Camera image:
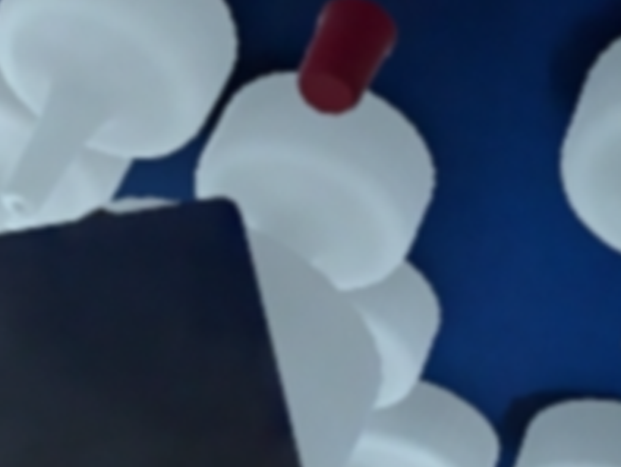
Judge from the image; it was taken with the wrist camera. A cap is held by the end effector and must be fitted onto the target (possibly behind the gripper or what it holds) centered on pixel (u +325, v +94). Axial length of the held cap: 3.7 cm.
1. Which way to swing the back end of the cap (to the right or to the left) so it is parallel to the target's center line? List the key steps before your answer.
Leading end at (219, 318)
10 mm back along its center line: (173, 401)
If it were straight, that would be at (179, 403)
The difference has a component of 5.3 px to the left
At about 10.95 px/mm, that's 5.3 / 10.95 = 0.5 mm
Its back end leans asin(0.5 / 10) = 3° that way, so its leading end points to the right
Answer: right

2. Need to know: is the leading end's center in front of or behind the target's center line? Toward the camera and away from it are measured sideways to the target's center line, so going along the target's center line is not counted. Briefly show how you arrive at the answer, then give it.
Leading end at (219, 318), target at (325, 94)
Gap along the axis ≈ 26.7 mm
Pushed straight on, it lands at (315, 118)
Its miss has a component of 25.8 px away from the viewer
Scale that way ≈ 6.46 px/mm
Offset = 25.8 / 6.46 = 4.0 mm
Answer: behind

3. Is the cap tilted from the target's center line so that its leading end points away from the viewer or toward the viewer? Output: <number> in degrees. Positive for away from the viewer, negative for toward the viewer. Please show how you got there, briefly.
Leading end at (219, 318)
10 mm back along its center line: (173, 401)
If it were straight, that would be at (179, 403)
The difference has a component of 1.0 px away from the viewer
At about 4.98 px/mm, that's 1.0 / 4.98 = 0.2 mm
Its back end leans asin(0.2 / 10) = 1° that way, so its leading end points toward the viewer
Answer: -1

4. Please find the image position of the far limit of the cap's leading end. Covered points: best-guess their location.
(185, 389)

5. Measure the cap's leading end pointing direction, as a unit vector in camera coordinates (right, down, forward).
[0.44, -0.78, 0.45]

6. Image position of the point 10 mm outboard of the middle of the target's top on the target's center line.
(291, 166)

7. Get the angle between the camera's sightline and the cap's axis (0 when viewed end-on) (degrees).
60 degrees
